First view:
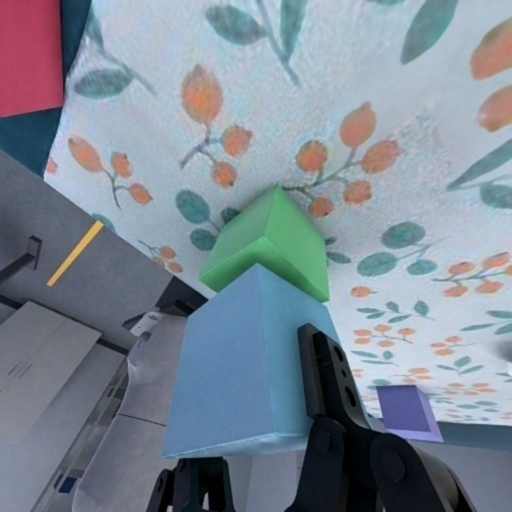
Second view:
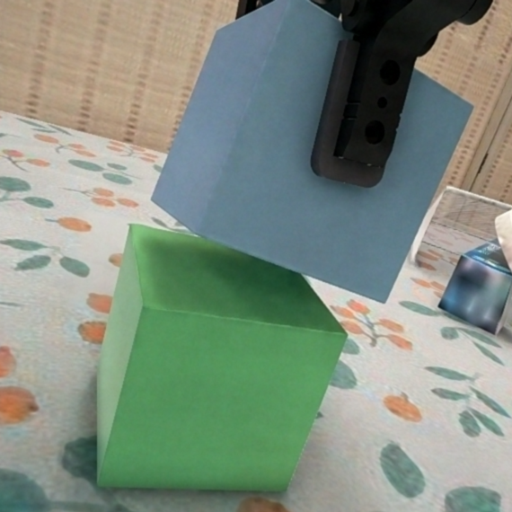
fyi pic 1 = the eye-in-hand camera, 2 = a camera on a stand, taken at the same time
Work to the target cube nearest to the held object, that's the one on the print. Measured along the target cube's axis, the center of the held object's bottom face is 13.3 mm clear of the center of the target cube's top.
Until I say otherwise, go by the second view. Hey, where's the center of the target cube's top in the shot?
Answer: (230, 273)

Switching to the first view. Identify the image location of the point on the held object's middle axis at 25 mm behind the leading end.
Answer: (261, 347)

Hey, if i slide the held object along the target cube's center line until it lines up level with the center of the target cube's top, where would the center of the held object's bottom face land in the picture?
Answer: (261, 295)

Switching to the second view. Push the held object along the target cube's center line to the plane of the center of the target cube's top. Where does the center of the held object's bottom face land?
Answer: (247, 281)

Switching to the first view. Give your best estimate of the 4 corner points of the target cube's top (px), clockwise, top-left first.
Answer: (195, 279), (263, 235), (331, 301), (259, 323)

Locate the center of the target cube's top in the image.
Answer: (260, 289)

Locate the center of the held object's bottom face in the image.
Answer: (258, 311)

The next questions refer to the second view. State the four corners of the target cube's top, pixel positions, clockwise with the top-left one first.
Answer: (129, 222), (286, 253), (350, 334), (141, 304)

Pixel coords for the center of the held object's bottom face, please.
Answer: (258, 248)

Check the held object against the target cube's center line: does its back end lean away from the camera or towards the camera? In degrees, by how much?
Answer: 13.5° away

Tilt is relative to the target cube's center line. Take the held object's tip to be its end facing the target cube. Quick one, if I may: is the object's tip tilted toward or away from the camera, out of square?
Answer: Toward

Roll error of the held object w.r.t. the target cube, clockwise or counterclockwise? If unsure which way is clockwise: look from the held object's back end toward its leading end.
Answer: counterclockwise

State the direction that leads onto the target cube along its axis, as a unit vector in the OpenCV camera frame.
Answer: [-0.30, 0.90, 0.32]

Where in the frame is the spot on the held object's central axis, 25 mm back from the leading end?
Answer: (284, 183)

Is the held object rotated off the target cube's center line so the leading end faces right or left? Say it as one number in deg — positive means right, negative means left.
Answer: -4.7

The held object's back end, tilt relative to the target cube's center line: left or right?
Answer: right

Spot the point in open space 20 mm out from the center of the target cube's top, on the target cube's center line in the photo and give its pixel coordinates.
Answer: (245, 223)

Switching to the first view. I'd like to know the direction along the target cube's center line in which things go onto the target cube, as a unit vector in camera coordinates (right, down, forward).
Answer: [0.18, -0.68, 0.71]

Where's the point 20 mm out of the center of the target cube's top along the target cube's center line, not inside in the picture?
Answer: (255, 314)

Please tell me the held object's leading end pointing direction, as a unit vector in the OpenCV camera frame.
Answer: [-0.07, -0.68, 0.73]
